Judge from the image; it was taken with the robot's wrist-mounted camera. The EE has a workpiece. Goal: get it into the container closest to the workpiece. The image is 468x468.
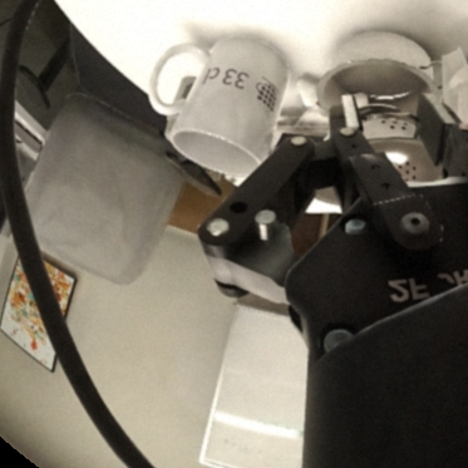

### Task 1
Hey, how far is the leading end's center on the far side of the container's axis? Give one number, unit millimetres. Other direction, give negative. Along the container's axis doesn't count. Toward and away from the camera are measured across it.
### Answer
-12.4
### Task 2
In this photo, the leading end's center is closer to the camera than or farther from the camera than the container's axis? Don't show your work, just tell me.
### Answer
closer
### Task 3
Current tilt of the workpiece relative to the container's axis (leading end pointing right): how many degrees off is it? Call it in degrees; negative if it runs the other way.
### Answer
-11
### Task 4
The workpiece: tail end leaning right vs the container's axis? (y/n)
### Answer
yes
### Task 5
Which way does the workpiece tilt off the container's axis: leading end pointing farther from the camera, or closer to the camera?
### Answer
farther
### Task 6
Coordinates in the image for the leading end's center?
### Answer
(370, 128)
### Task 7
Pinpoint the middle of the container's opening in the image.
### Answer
(377, 101)
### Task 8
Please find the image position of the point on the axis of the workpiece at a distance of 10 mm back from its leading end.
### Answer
(371, 140)
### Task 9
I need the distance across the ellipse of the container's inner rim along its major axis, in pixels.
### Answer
112 px
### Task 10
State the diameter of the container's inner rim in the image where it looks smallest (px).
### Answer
67 px
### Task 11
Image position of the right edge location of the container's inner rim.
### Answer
(433, 106)
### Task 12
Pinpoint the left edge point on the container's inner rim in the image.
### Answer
(322, 96)
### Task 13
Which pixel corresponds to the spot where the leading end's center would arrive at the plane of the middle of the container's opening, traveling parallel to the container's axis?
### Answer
(374, 92)
